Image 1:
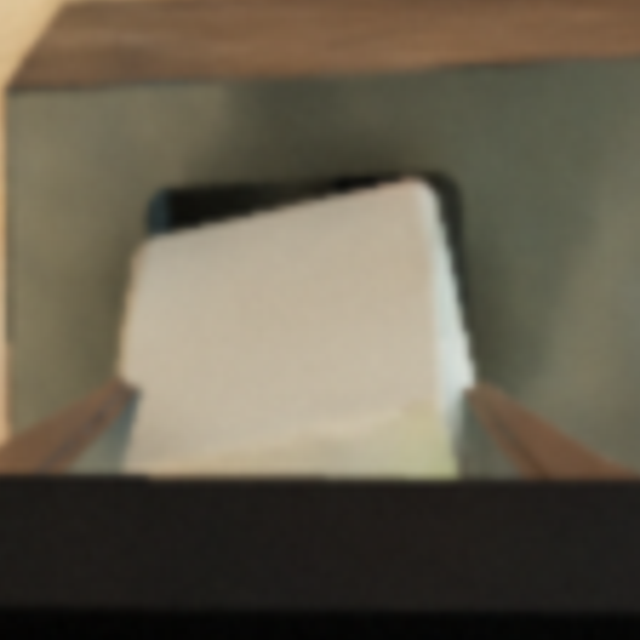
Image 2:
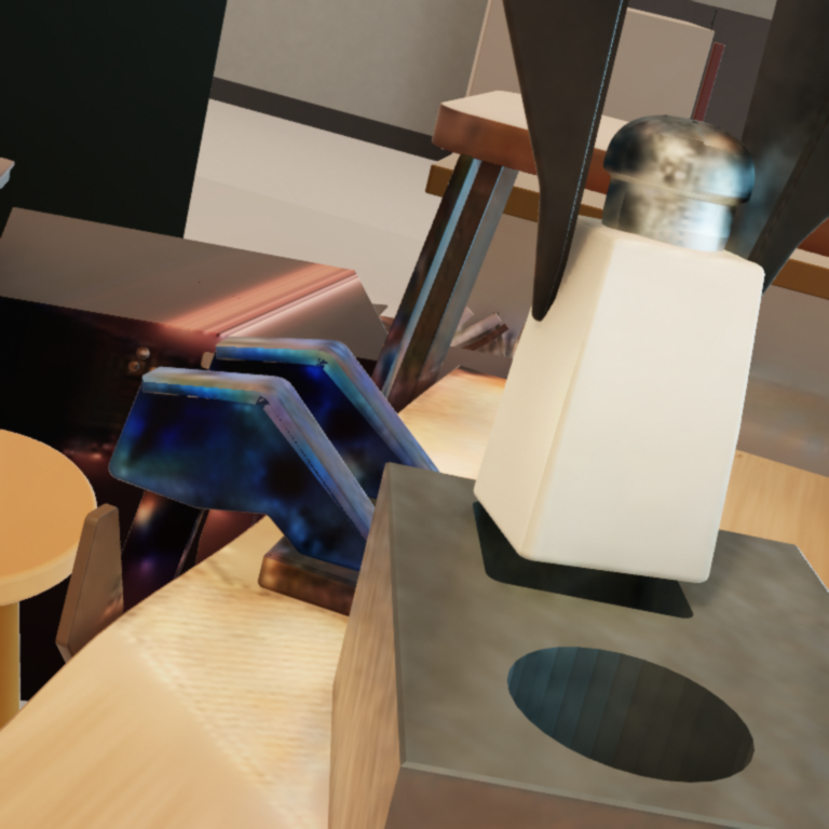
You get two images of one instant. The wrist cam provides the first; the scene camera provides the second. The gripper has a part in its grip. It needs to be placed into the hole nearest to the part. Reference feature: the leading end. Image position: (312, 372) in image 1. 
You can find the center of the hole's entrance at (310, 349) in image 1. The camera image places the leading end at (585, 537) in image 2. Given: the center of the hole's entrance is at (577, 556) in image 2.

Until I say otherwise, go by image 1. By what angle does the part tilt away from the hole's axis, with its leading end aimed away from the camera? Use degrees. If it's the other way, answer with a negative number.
4.0
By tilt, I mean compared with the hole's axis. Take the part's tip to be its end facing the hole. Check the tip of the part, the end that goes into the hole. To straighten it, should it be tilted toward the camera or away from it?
Toward the camera
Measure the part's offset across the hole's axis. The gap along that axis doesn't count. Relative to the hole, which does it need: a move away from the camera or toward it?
toward
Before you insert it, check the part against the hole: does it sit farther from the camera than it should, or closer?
Farther
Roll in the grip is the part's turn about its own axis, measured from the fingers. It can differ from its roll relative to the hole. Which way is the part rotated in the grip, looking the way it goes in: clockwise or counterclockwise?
counterclockwise
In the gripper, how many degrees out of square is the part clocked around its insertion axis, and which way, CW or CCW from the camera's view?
12.0° CCW
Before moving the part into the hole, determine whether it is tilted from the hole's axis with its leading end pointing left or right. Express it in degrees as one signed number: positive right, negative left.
0.6
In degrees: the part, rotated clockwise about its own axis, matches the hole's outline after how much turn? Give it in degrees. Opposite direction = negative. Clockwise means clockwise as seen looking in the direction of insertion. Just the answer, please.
9.0
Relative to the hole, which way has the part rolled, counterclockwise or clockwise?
Counterclockwise
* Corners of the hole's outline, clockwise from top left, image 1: (144, 188), (460, 171), (479, 513), (154, 533)
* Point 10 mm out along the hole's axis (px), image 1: (311, 387)
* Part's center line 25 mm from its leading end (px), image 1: (313, 464)
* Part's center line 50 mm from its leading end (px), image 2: (653, 270)
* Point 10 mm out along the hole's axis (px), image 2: (591, 506)
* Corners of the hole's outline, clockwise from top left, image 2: (471, 498), (656, 536), (697, 621), (486, 579)
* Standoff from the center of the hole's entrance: 0.0043 m
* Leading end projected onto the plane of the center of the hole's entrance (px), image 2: (578, 558)
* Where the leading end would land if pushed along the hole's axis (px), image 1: (311, 356)
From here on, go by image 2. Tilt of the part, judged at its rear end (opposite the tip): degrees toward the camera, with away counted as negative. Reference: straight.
-3.7°
